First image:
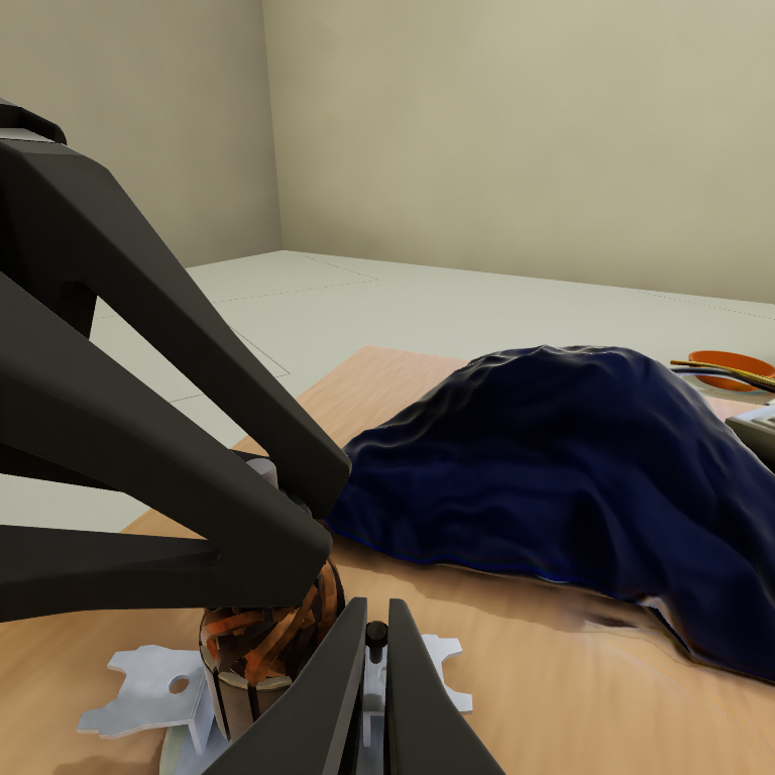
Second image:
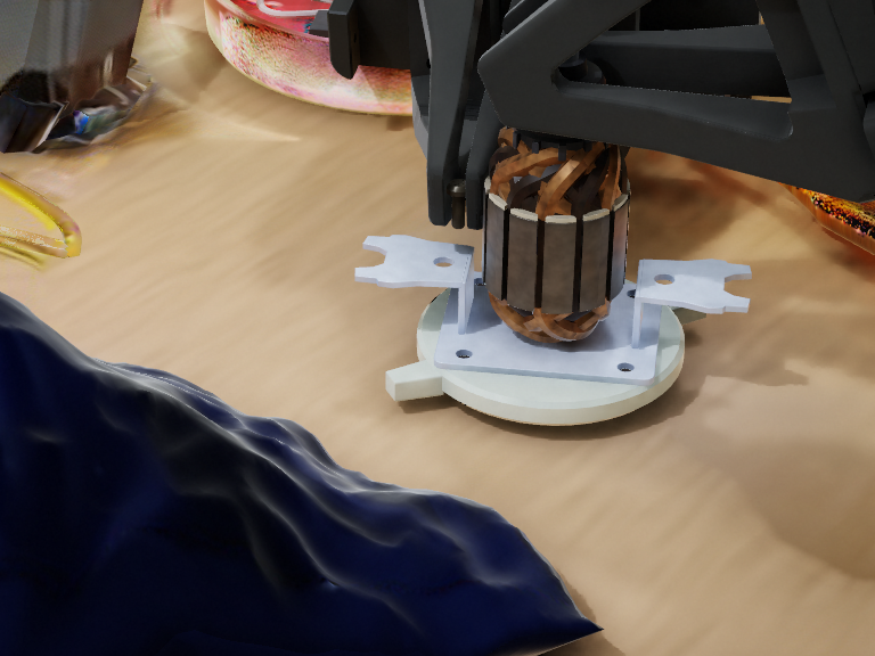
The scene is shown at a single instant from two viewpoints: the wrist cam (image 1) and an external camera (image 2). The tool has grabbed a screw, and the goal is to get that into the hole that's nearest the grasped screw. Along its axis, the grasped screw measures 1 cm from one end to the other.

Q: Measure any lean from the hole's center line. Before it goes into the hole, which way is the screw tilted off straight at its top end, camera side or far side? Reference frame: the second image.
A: Far side
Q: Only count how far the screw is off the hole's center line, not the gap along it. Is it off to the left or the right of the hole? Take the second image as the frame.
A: right
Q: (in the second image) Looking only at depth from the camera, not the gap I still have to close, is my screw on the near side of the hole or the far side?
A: It's on the far side.
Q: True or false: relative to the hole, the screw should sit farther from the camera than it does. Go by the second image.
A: False
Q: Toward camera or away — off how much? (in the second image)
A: 1.1 mm away from the camera.
